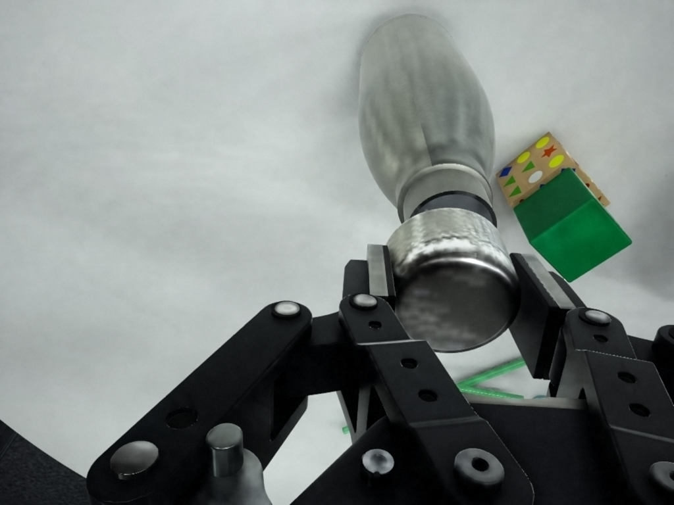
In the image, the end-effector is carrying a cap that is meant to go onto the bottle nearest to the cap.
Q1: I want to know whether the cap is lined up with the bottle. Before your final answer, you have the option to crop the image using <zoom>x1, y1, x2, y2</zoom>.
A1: <zoom>290, 140, 520, 370</zoom>
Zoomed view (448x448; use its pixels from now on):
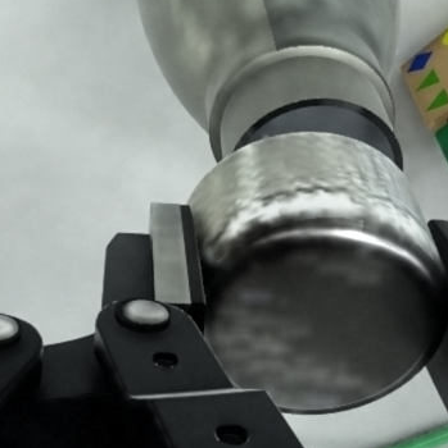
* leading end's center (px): [296, 228]
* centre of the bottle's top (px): [313, 176]
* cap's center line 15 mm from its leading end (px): [308, 284]
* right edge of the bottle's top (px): [403, 154]
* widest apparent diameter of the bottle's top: 179 px
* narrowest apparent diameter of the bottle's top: 146 px
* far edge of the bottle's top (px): [330, 245]
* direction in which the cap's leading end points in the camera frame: [0.04, -0.57, 0.82]
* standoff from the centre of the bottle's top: 18.6 mm
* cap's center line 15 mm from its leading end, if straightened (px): [308, 283]
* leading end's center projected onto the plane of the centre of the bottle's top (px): [283, 171]
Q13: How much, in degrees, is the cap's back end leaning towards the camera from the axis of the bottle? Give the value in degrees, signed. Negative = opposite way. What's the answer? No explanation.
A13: -1.1
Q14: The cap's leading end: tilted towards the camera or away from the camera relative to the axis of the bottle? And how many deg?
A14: 1.1 degrees towards
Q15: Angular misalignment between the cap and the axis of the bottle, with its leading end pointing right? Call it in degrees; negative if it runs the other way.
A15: 0.2
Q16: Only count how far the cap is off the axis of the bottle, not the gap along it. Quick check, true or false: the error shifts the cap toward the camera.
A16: True
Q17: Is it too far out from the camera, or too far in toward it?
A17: Too far in toward the camera, 2.6 mm.
